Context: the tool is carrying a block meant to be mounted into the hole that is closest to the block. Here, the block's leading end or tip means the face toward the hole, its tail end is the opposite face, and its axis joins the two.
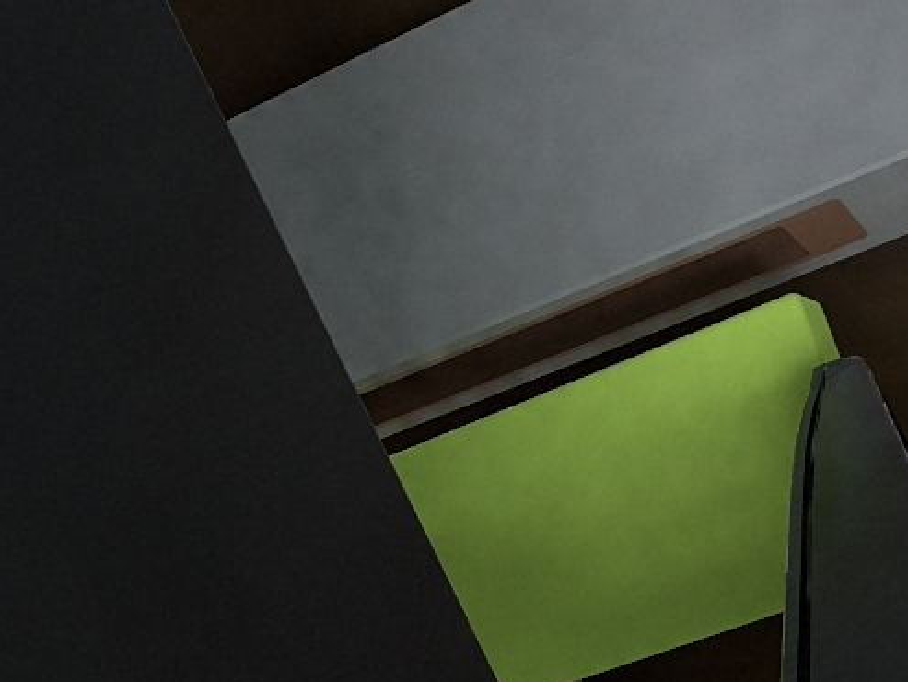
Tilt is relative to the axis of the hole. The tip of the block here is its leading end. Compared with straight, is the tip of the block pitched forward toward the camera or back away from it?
The tip is pitched forward toward the camera.
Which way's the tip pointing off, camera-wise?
Toward the camera.
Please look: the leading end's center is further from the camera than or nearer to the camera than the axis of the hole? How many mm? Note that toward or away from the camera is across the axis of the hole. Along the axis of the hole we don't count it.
13.1 mm nearer
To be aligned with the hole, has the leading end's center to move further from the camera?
yes
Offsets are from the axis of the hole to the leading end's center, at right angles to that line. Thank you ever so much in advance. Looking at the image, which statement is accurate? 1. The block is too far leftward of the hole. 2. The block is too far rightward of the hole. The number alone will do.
1
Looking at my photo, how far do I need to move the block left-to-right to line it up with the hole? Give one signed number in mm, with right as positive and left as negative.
+2.5 mm
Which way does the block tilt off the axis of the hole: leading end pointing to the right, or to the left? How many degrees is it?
4° left
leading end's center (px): (550, 398)
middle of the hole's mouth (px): (558, 335)
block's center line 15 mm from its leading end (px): (599, 540)
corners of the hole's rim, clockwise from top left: (316, 412), (781, 225), (811, 254), (370, 427)
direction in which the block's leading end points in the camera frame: [-0.32, -0.94, 0.12]
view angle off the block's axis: 82°
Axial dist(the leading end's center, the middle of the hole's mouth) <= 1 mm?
no
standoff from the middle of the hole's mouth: 10.7 mm
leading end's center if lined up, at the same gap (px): (582, 425)
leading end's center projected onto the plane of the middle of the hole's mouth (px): (525, 302)
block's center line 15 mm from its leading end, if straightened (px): (588, 540)
